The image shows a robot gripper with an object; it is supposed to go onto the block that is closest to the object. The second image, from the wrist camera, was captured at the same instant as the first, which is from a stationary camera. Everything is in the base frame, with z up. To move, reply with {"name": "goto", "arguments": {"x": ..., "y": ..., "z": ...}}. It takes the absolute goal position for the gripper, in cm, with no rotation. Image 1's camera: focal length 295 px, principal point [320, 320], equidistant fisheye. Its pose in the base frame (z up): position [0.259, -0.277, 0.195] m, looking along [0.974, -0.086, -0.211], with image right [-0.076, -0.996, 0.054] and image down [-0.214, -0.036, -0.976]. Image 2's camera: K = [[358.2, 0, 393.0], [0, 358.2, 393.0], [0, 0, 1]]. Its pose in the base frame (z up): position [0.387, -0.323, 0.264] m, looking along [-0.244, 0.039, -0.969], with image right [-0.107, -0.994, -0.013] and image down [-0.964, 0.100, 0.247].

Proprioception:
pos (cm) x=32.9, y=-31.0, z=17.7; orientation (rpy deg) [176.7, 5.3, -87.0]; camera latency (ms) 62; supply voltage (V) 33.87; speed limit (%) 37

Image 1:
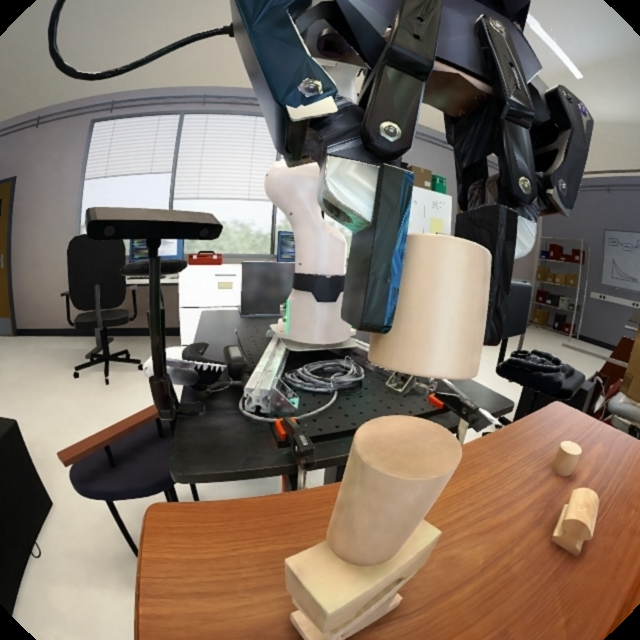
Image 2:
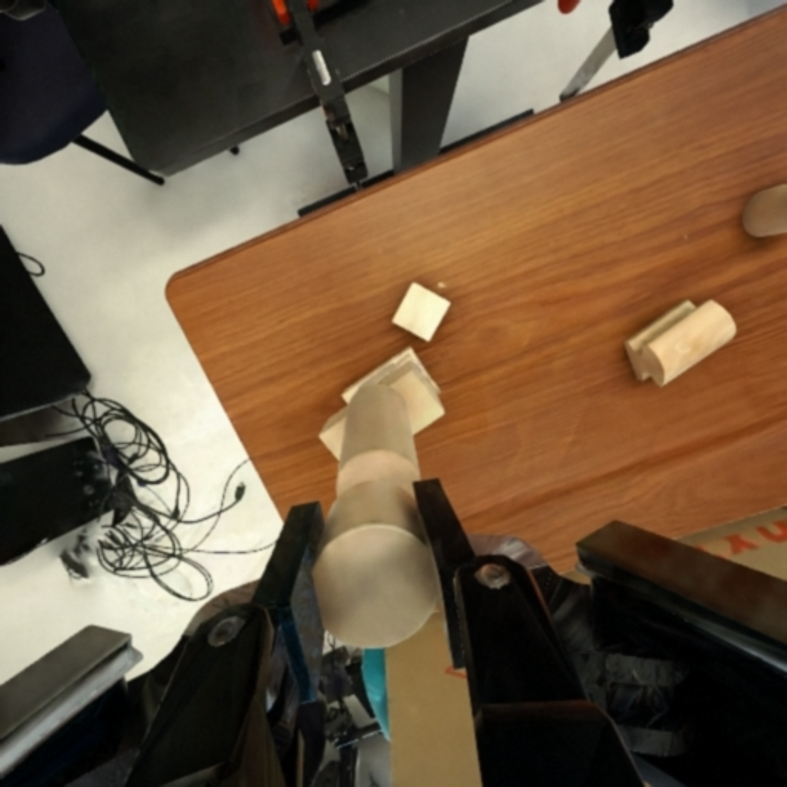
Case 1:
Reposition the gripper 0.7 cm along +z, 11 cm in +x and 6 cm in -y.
{"name": "goto", "arguments": {"x": 43.9, "y": -37.0, "z": 18.4}}
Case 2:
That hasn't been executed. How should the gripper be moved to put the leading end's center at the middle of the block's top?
{"name": "goto", "arguments": {"x": 32.8, "y": -31.0, "z": 15.5}}
